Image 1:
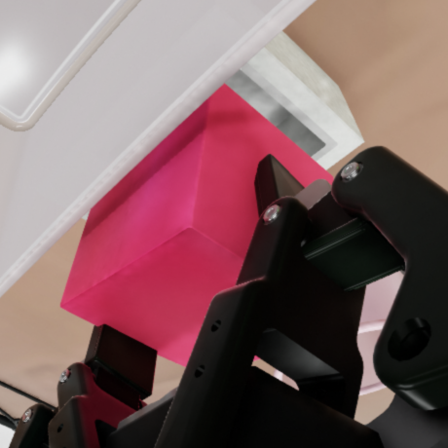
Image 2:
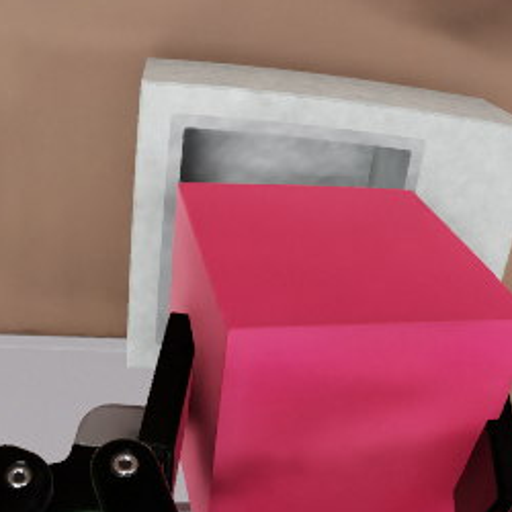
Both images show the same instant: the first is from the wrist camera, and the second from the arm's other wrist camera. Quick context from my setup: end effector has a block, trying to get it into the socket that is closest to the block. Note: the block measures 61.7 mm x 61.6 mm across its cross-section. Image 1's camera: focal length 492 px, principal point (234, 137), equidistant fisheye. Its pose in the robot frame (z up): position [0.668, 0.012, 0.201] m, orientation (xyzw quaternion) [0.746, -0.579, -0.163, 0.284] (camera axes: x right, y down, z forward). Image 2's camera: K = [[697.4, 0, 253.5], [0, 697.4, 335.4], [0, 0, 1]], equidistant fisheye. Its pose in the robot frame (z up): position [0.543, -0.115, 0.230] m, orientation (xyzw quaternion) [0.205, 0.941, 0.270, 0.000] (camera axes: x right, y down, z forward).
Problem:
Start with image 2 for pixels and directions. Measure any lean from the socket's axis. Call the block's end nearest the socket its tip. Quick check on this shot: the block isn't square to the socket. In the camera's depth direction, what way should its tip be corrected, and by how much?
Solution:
Away from the camera, 7°

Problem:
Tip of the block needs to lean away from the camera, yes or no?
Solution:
Yes

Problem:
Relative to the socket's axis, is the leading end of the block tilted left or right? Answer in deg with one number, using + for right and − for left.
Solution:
-5

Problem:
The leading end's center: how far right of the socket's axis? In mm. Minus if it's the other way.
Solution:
-5

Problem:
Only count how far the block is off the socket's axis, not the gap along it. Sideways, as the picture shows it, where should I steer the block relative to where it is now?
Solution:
Further right

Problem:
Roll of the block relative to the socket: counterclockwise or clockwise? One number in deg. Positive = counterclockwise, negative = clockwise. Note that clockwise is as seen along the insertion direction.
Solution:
1

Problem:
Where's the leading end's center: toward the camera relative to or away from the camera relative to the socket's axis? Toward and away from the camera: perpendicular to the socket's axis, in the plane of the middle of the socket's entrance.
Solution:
away

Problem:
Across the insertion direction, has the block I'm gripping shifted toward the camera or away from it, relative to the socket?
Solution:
It has shifted away from the camera.
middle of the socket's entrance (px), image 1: (218, 149)
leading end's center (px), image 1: (217, 172)
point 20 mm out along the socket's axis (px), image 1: (221, 183)
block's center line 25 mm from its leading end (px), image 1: (211, 224)
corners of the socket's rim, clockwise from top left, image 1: (107, 154), (217, 50), (326, 144), (219, 224)
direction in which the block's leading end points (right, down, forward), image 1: [0.05, -0.64, 0.76]
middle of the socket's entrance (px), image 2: (285, 244)
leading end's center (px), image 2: (284, 290)
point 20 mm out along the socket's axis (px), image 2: (297, 274)
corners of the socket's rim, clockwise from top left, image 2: (183, 127), (412, 150), (369, 344), (167, 335)
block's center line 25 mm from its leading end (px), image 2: (311, 345)
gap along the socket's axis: 20 mm
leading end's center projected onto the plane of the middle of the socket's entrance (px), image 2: (274, 259)
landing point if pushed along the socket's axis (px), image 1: (214, 139)
